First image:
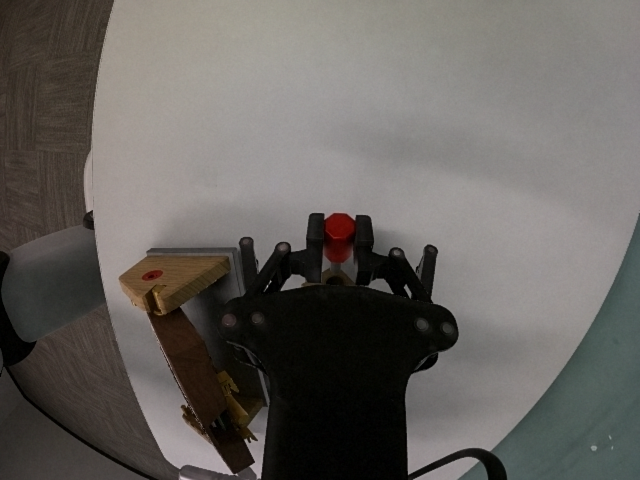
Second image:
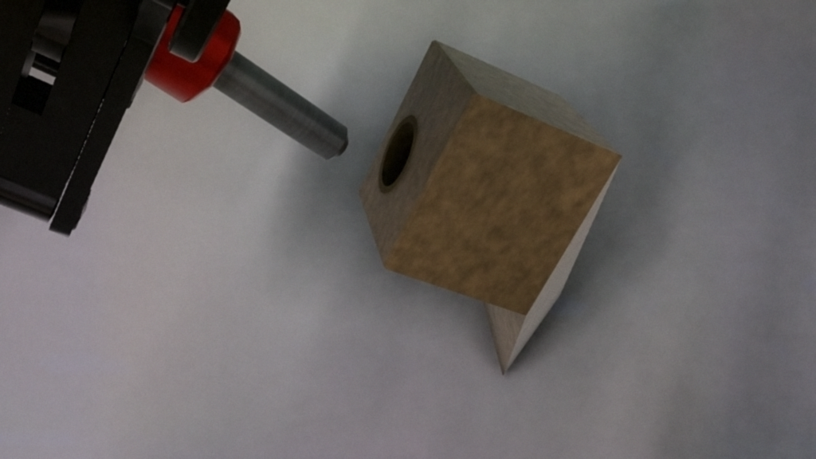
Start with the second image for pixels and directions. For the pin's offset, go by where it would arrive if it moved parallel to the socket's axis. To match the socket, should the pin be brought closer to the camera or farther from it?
Closer

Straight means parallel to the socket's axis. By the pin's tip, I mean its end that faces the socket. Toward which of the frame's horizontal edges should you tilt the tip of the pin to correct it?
Toward the top edge

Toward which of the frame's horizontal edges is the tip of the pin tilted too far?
Toward the bottom edge

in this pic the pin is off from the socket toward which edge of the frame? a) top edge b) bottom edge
b

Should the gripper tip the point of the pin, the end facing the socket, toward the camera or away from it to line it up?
Toward the camera

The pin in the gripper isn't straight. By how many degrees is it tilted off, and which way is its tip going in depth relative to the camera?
10°, tip away from the camera

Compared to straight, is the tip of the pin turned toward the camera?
No
